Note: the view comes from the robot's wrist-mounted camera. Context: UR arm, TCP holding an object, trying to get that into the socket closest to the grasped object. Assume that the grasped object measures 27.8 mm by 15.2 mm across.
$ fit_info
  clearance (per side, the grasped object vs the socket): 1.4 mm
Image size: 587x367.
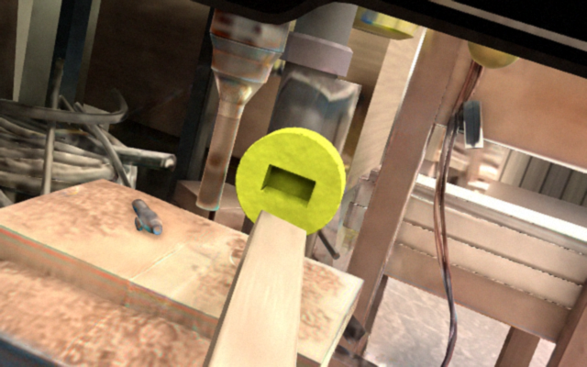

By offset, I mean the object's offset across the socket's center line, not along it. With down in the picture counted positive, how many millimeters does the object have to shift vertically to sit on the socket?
-18 mm

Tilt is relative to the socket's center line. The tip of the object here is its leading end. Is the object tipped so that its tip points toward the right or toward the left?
Its tip points toward the left.

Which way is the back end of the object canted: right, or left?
It's canted right.

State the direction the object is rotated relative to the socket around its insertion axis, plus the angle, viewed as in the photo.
clockwise, 7°

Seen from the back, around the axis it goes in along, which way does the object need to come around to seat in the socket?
Counterclockwise

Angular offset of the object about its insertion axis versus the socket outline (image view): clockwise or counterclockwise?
clockwise

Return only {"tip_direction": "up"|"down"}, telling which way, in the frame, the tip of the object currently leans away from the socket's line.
{"tip_direction": "up"}
